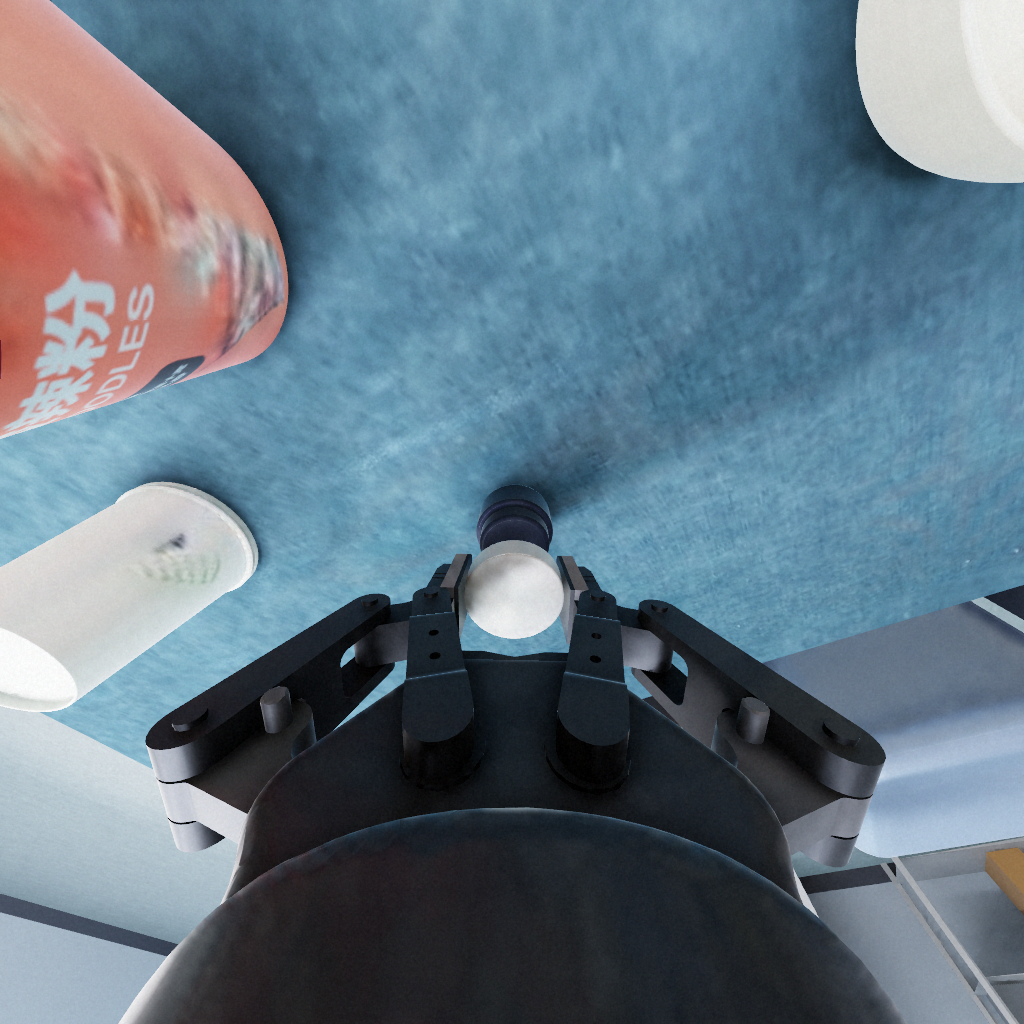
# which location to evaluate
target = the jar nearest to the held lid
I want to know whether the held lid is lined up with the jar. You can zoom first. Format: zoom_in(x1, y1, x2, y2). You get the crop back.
zoom_in(420, 480, 600, 660)
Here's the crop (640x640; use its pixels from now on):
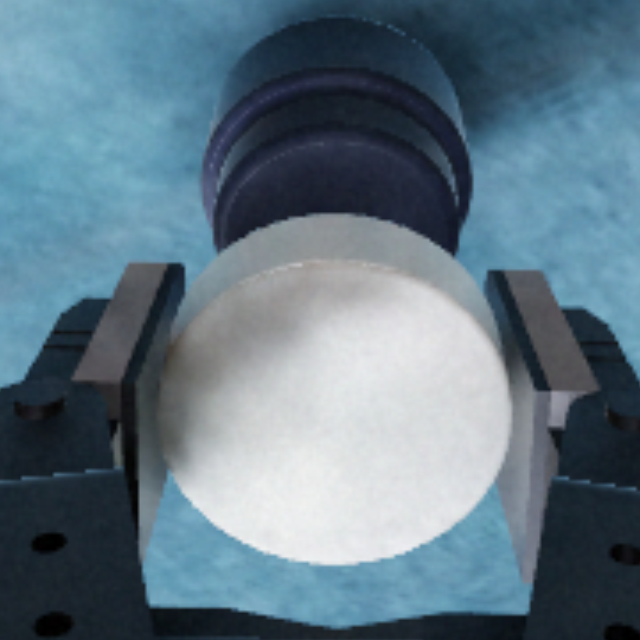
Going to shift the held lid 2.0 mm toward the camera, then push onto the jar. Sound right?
Not yet. Swing the held lid's back end 8° away from the camera, pivoting on its leading end. Then make that move, and slide it straight on.
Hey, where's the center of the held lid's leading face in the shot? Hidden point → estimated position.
[334, 361]
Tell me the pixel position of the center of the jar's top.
[336, 239]
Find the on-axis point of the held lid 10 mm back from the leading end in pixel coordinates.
[334, 409]
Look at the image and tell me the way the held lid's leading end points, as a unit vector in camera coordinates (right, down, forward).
[0.01, -0.35, 0.94]
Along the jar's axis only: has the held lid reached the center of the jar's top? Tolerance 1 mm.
no
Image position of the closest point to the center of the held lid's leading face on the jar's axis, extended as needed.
[336, 349]
